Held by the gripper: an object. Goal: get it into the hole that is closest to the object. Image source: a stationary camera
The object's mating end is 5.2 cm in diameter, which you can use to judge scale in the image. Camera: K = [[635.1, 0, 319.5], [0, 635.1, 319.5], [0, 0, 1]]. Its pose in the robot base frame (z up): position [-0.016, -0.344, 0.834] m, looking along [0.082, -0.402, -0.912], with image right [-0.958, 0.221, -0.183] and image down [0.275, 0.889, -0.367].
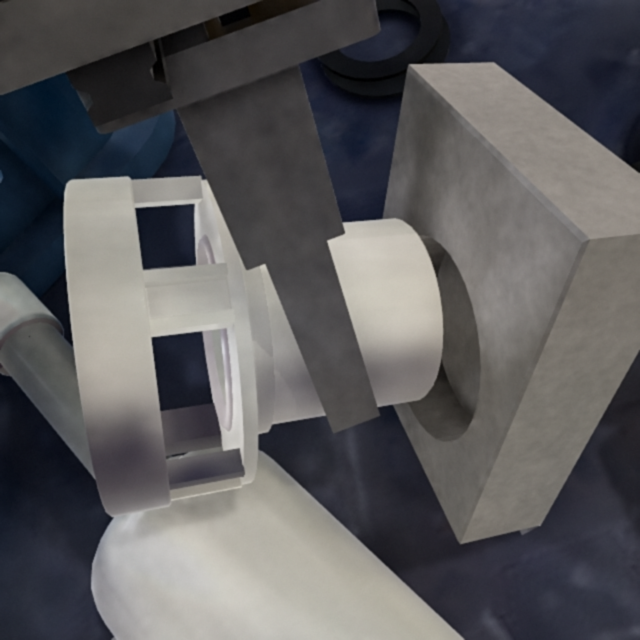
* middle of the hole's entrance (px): (427, 338)
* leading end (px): (402, 310)
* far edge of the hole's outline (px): (390, 341)
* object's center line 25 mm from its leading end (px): (318, 320)
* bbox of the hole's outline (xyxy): [388, 235, 480, 441]
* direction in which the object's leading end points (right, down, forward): [0.96, -0.12, 0.26]
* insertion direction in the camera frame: [0.96, -0.12, 0.26]
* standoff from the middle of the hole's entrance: 4.5 mm
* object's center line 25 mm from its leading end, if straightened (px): (318, 320)
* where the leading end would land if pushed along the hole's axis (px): (416, 308)
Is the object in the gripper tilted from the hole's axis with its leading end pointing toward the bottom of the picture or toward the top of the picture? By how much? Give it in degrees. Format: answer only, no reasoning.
0 degrees
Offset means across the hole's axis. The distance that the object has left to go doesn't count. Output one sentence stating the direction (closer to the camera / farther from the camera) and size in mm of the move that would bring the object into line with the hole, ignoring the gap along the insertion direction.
Move it 4.6 mm closer to the camera.
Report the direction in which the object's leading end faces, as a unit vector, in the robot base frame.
[-0.93, 0.00, -0.37]
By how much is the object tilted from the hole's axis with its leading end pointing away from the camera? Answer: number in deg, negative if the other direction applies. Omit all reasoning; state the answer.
0
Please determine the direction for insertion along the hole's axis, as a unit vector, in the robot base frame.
[-0.93, 0.00, -0.36]
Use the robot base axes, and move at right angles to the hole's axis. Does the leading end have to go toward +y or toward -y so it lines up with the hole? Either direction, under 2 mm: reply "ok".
+y
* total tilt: 0 degrees
